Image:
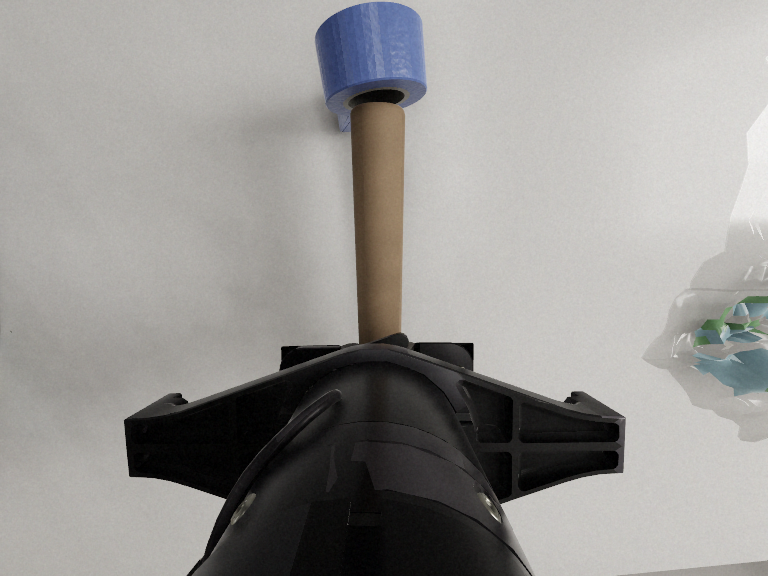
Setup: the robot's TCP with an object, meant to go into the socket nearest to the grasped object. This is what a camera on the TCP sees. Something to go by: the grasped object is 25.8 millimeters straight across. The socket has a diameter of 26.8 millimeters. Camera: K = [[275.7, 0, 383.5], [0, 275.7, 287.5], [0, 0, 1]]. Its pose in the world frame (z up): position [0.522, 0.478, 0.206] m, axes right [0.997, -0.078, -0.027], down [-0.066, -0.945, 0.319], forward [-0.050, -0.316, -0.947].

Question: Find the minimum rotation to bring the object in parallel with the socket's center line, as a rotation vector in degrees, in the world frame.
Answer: [0, 0, 7]
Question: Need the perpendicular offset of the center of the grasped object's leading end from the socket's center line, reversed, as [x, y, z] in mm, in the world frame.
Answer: [-0.2, 0.0, -3.2]
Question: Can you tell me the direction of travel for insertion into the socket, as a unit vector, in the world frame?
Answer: [-0.05, 1.00, 0.00]
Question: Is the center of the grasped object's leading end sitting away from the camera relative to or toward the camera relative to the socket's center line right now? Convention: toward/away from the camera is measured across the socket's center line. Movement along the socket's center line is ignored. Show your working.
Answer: Leading end at [377, 108], socket at [376, 100]
Gap along the axis ≈ 4.2 mm
Pushed straight in, it lands at [376, 98]
Its miss has a component of 2.3 px toward the camera
Scale that way ≈ 0.71 px/mm
Offset = 2.3 / 0.71 = 3.2 mm
Answer: Toward
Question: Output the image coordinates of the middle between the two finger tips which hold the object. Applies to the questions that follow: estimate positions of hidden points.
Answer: [380, 360]
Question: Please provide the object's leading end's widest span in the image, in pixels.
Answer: 54 px
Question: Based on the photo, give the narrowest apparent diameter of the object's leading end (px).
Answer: 16 px
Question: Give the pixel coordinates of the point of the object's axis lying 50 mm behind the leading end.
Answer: [378, 218]
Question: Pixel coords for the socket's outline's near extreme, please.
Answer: [375, 90]
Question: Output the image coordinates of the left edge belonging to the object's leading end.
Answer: [350, 108]
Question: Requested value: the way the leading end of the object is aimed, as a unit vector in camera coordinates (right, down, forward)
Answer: [0.00, -0.95, -0.32]
